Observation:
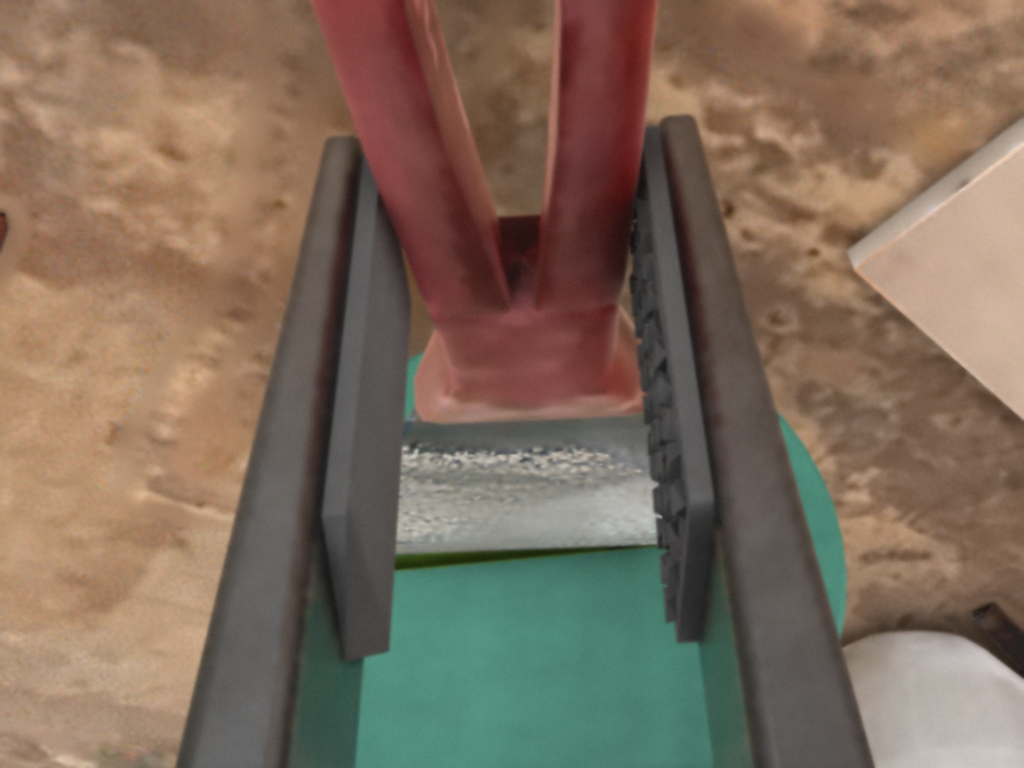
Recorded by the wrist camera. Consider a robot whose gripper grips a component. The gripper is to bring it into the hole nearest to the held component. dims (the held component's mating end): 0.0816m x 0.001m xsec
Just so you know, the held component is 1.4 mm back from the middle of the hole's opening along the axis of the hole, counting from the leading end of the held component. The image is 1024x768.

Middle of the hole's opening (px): [554, 548]
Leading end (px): [556, 546]
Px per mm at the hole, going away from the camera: 4.0
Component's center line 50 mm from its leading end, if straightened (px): [548, 433]
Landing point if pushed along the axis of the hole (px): [556, 548]
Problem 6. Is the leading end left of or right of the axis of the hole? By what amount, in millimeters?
Right, 0.5 mm
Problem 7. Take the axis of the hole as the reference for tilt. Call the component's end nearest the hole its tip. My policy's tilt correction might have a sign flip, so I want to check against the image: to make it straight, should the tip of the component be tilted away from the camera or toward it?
The tip should be tilted toward the camera.
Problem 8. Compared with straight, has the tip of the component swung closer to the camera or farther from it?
farther
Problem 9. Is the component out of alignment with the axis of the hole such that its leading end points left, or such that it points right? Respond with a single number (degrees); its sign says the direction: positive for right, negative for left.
1
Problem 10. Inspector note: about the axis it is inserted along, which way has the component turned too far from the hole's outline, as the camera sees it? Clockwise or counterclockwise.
clockwise
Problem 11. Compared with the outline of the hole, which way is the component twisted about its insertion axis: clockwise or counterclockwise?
It's twisted clockwise.
